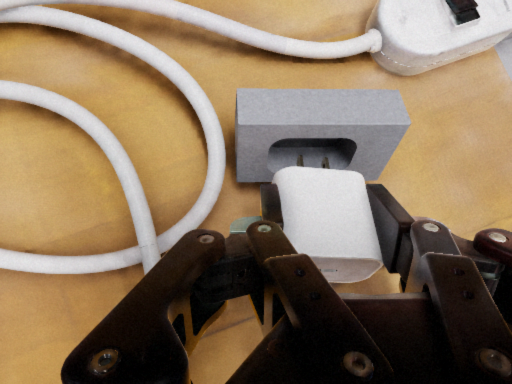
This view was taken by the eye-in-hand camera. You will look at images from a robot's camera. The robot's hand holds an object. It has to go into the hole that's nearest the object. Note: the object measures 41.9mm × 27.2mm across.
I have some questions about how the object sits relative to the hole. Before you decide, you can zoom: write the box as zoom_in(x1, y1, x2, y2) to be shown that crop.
zoom_in(200, 120, 430, 350)
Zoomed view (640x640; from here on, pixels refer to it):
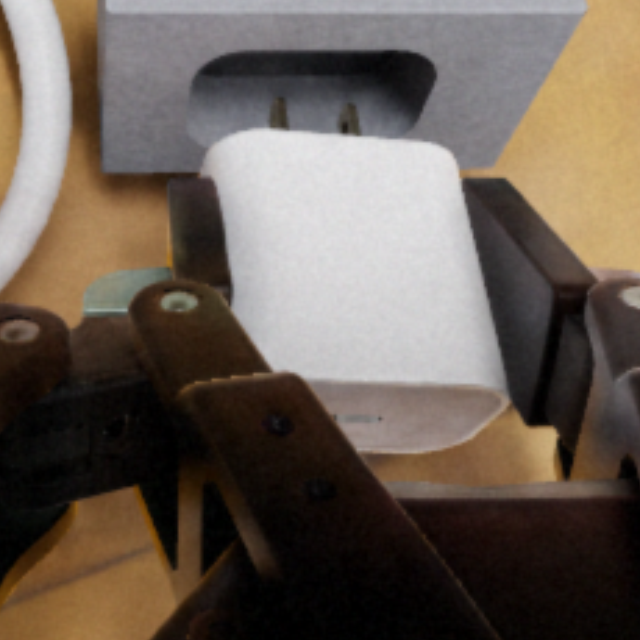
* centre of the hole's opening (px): (308, 103)
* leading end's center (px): (310, 106)
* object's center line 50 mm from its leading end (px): (347, 369)
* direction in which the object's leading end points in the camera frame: [-0.02, -0.83, 0.55]
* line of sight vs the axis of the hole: 53°
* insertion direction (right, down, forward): [-0.06, -0.84, 0.54]
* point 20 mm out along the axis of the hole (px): (325, 198)
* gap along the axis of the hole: 0.4 mm
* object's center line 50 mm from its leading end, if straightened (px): (357, 371)
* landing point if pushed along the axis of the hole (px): (310, 104)

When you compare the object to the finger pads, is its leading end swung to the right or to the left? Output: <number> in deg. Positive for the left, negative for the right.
0

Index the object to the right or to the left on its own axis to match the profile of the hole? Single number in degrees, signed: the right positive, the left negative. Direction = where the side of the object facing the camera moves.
-6

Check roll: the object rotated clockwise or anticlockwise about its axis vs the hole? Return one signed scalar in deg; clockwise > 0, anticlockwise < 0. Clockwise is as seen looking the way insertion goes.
6

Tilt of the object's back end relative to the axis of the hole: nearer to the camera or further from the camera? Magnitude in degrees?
nearer, 1°

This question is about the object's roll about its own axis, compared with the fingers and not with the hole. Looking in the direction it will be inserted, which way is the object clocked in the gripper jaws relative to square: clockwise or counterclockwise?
Clockwise

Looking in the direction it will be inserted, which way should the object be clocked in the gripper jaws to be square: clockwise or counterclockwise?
Counterclockwise

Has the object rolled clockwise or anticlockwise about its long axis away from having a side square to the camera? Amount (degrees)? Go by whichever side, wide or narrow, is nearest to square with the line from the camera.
clockwise, 21°

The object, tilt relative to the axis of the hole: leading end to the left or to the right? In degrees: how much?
right, 2°

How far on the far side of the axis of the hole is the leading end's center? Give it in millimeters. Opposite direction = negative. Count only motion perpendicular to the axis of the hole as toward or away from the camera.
0.6
